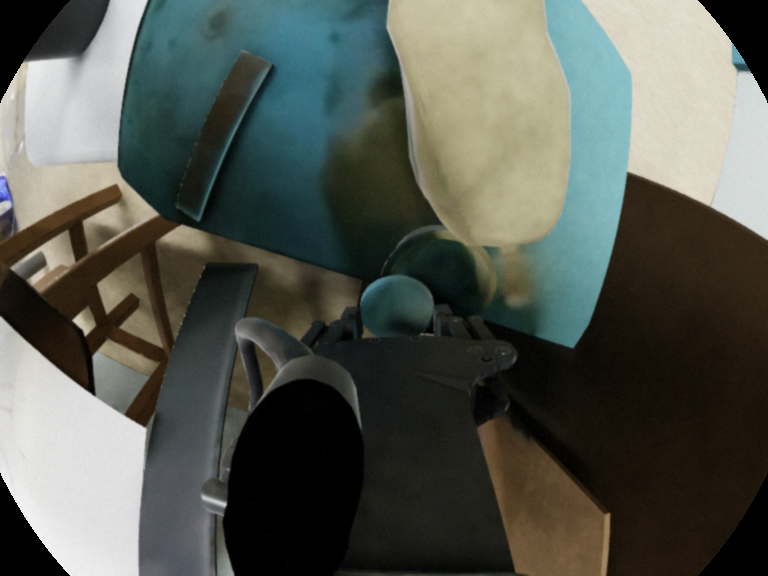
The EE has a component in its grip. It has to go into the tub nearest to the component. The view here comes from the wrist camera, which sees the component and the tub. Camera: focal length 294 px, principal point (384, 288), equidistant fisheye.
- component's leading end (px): (397, 304)
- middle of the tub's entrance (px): (439, 288)
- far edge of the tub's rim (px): (440, 329)
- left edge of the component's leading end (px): (362, 307)
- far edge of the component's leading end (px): (400, 330)
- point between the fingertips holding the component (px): (397, 317)
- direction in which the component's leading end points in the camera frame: [0.03, -0.56, 0.83]
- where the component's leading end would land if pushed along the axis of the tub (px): (397, 300)
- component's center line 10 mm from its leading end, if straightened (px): (396, 314)
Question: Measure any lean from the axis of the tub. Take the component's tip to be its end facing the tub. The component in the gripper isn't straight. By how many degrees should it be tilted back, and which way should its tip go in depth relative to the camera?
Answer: 3°, tip away from the camera
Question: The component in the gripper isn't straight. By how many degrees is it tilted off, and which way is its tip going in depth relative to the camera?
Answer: 3°, tip toward the camera
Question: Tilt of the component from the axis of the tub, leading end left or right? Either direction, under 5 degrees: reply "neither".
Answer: neither
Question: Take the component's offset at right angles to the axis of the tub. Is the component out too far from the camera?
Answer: Yes
